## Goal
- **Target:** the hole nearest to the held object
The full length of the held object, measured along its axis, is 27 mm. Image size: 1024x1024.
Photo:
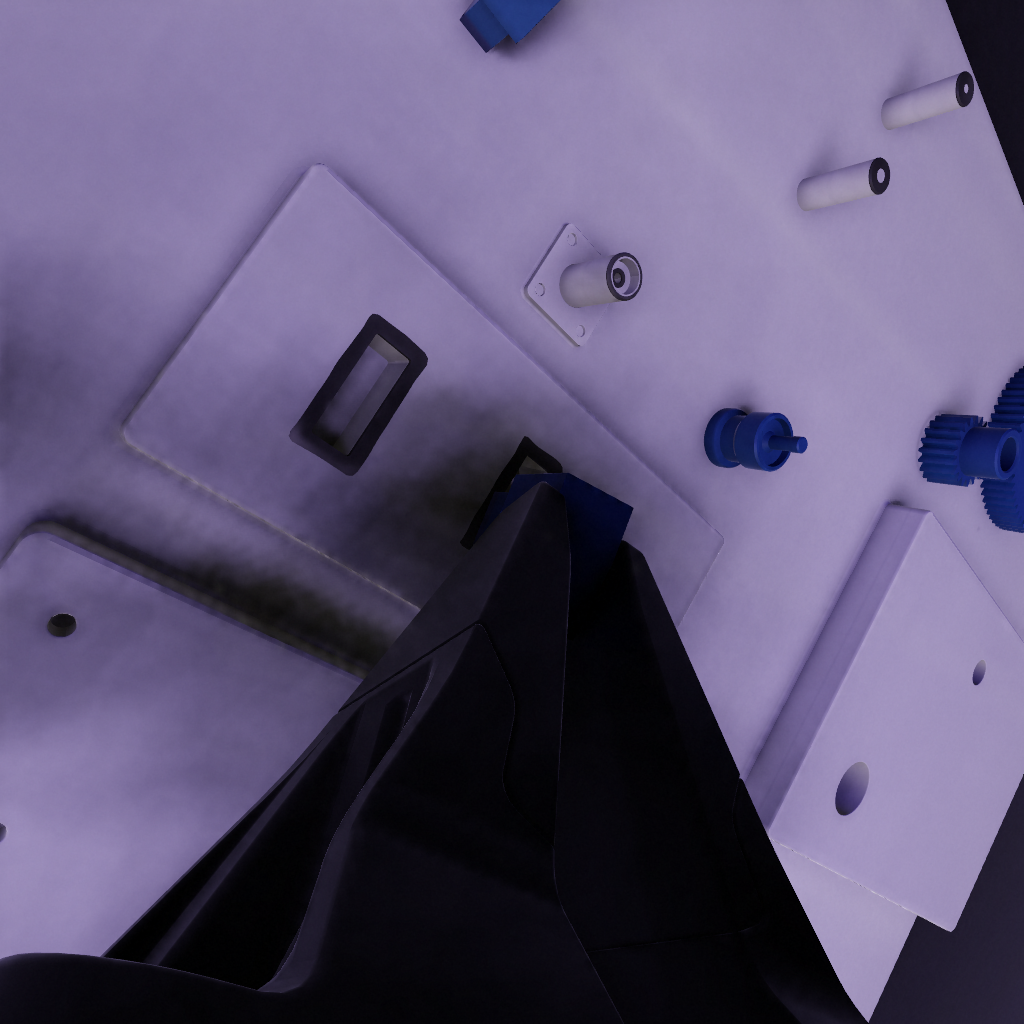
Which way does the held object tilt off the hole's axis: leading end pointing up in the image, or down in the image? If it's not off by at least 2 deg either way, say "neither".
Down
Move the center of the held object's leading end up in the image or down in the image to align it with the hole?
Up
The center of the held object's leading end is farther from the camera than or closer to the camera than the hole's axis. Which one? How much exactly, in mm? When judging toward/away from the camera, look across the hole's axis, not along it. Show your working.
Leading end at [495, 544], hole at [520, 508]
Gap along the axis ≈ 8.2 mm
Pushed straight in, it lands at [473, 534]
Its miss has a component of 35.4 px closer to the camera
Scale that way ≈ 4.52 px/mm
Offset = 35.4 / 4.52 = 7.8 mm
Answer: 7.8 mm closer
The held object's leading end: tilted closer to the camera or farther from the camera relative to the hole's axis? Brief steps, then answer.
If it were straight, the held object would be seen about 33° from end-on
It's seen about 25° from end-on
Its back end leans 33 - 25 = 8° closer to the camera, so its leading end points farther from the camera
Answer: Farther
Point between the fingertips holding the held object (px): [558, 528]
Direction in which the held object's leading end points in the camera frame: [-0.43, -0.03, 0.90]
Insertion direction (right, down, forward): [-0.52, -0.17, 0.84]
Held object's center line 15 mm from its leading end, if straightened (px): [543, 564]
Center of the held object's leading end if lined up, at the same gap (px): [544, 515]
